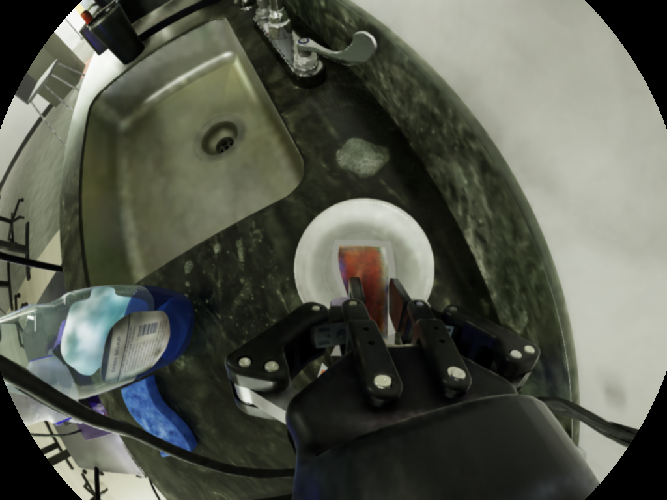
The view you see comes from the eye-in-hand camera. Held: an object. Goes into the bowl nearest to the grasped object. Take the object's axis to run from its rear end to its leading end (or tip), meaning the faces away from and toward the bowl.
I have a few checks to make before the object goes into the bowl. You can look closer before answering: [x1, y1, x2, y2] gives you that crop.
[240, 190, 550, 500]
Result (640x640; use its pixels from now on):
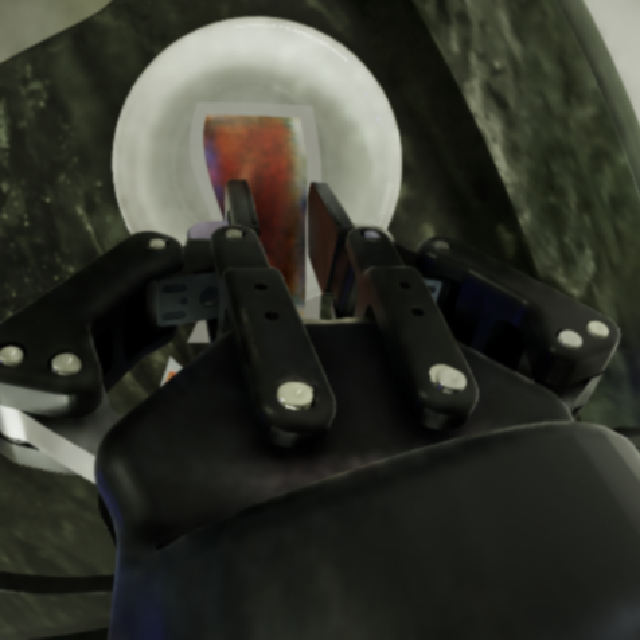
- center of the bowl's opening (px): x=263, y=159
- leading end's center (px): x=249, y=226
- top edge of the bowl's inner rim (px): x=259, y=21
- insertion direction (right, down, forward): [0.00, 0.14, 0.99]
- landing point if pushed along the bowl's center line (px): x=241, y=222
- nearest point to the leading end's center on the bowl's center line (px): x=273, y=153

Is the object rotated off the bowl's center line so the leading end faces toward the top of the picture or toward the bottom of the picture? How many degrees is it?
20° down

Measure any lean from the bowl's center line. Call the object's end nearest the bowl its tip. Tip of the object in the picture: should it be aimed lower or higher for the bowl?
higher

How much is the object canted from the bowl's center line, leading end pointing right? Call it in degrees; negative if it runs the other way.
-1

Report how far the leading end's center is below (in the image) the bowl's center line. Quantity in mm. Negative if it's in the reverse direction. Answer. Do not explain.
24.3

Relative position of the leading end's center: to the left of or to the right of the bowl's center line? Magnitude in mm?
8.5 mm left

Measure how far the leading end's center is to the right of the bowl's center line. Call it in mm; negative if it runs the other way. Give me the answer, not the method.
-8.5
